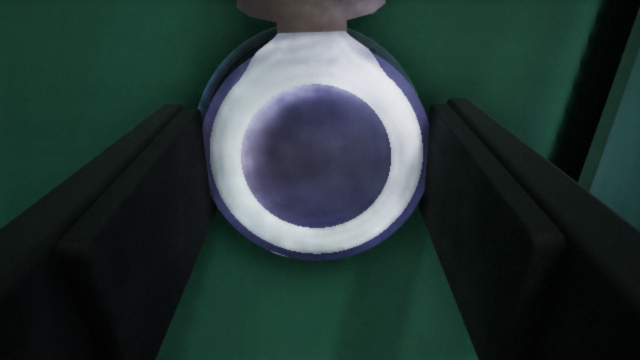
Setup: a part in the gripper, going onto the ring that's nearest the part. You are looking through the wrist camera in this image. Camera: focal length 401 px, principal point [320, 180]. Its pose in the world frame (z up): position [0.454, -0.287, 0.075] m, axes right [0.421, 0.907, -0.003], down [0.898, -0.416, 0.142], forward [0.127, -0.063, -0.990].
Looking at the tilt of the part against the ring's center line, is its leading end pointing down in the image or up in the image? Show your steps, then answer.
Leading end at [315, 122]
10 mm back along its center line: [313, 134]
If it were straight, that would be at [314, 121]
The difference has a component of 13.0 px down in the image
At about 6.1 px/mm, that's 13.0 / 6.1 = 2.1 mm
Its tail end leans asin(2.1 / 10) = 12° that way, so its leading end points up in the image
Answer: Up

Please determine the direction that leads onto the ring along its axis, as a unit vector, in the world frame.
[0.00, 0.00, -1.00]

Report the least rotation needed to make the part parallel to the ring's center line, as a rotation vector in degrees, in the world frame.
[-6, -11, 0]

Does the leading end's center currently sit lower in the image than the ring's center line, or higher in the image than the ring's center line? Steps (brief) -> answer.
Leading end at [315, 122], ring at [309, 143]
Gap along the axis ≈ 7.7 mm
Pushed straight on, it lands at [315, 122]
Its miss has a component of 21.3 px up in the image
Scale that way ≈ 4.82 px/mm
Offset = 21.3 / 4.82 = 4.4 mm
Answer: Higher

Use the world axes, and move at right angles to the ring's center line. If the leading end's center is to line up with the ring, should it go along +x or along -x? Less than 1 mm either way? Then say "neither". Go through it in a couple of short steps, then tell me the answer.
Move right ≈ -1.2 mm, along [0.42, 0.91, 0.00]
Move down in the image ≈ 4.4 mm, along [0.91, -0.42, 0.00]
x: -1.2 × 0.42 + 4.4 × 0.91 = 3.5 mm
Answer: +x

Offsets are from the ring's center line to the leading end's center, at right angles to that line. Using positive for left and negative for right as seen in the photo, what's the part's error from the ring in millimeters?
-1.2 mm

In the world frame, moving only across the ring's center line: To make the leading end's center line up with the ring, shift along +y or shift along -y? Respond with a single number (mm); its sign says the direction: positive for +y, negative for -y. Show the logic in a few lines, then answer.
Move right ≈ -1.2 mm, along [0.42, 0.91, 0.00]
Move down in the image ≈ 4.4 mm, along [0.91, -0.42, 0.00]
y: -1.2 × 0.91 + 4.4 × -0.42 = -2.9 mm
Answer: -2.9
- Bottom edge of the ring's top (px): [310, 256]
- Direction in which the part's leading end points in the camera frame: [0.01, -0.35, 0.94]
